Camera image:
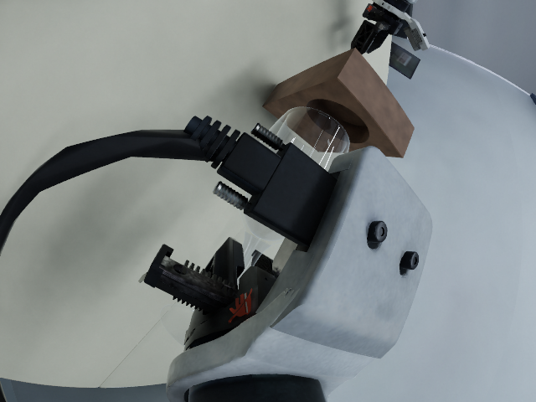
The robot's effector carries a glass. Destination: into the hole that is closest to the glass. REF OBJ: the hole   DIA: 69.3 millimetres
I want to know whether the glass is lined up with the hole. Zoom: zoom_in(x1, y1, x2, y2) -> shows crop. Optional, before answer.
zoom_in(160, 0, 480, 320)
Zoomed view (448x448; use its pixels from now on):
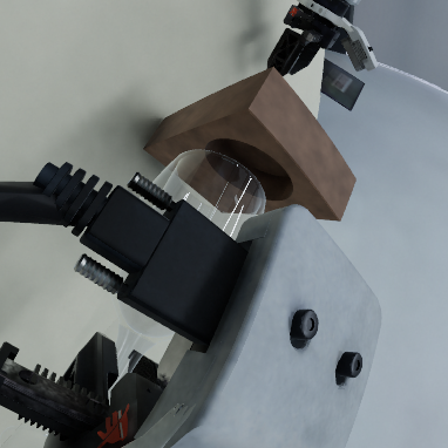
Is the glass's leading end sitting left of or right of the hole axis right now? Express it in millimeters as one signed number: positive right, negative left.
-12.0
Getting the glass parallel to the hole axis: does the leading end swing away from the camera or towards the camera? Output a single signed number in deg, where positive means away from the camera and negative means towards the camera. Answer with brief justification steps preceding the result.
If it were straight, the glass would be seen about 67° from end-on
It's seen about 57° from end-on
Its back end leans 67 - 57 = 10° towards the camera, so its leading end points away from the camera
Answer: -10
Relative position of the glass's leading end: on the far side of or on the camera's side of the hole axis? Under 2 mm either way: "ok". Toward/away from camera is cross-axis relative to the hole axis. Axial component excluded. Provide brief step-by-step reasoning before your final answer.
Leading end at [218, 185], hole at [248, 171]
Gap along the axis ≈ 34.3 mm
Pushed straight in, it lands at [243, 141]
Its miss has a component of 23.7 px towards the camera
Scale that way ≈ 0.72 px/mm
Offset = 23.7 / 0.72 = 32.9 mm
Answer: Camera's side
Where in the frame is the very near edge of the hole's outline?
[261, 150]
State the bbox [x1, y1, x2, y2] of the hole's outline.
[205, 138, 292, 200]
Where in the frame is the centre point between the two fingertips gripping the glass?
[117, 346]
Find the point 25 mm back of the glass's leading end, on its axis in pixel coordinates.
[200, 218]
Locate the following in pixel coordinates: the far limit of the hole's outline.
[237, 188]
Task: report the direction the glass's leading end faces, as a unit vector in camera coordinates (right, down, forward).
[0.48, -0.85, 0.21]
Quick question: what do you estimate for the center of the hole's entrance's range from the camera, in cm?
23.6 cm
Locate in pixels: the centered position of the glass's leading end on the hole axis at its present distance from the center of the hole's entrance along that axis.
[226, 210]
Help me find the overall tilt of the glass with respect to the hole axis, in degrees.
10
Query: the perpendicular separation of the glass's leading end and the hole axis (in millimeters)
35.1
